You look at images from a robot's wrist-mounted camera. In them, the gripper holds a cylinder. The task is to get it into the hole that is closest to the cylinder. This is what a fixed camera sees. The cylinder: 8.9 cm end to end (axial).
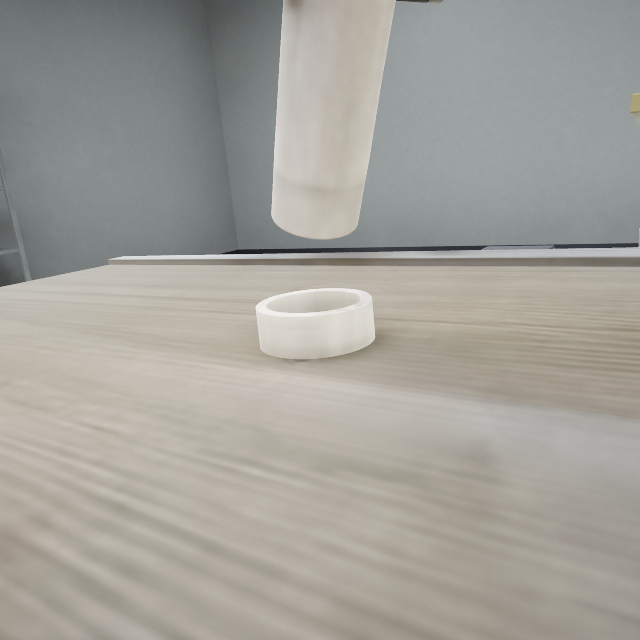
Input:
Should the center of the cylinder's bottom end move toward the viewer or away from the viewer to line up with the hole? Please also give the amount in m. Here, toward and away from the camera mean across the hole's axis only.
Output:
toward, 0.0024 m
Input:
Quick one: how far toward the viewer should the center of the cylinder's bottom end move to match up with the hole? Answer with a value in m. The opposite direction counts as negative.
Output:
0.0024
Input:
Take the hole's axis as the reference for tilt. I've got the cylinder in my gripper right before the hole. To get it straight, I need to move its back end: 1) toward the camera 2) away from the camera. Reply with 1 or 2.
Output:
2
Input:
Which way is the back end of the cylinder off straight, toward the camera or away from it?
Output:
Toward the camera, by 23°.
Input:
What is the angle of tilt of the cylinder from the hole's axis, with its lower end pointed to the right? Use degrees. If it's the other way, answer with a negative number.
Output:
-10
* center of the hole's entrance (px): [313, 301]
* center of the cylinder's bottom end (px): [314, 218]
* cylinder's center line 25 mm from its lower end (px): [322, 144]
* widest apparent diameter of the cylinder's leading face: 87 px
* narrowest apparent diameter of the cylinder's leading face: 40 px
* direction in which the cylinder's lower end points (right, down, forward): [-0.11, 0.79, 0.60]
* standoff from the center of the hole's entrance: 0.0276 m
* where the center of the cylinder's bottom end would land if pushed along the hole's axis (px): [322, 299]
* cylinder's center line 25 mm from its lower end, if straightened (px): [307, 140]
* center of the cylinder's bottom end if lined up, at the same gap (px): [305, 220]
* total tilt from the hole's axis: 25°
